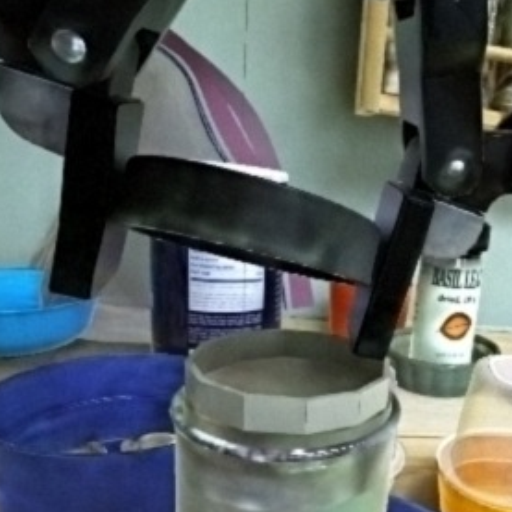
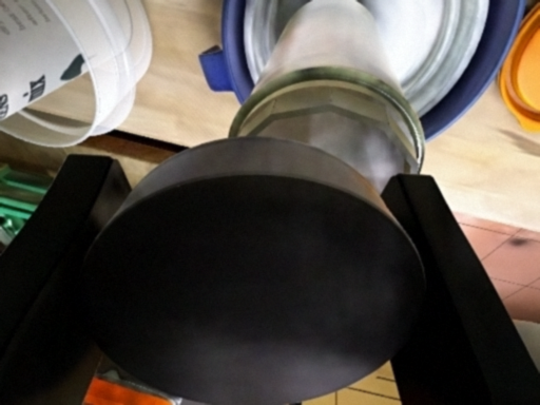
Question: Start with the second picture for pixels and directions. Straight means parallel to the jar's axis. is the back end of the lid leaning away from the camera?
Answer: no
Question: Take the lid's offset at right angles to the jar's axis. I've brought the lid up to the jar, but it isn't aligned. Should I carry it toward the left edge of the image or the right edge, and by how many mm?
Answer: The right edge, 9.9 mm
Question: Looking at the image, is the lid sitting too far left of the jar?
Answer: Yes
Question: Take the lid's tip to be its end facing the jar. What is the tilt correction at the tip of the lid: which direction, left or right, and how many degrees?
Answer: Right, 11°
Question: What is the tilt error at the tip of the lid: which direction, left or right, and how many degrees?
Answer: Left, 11°
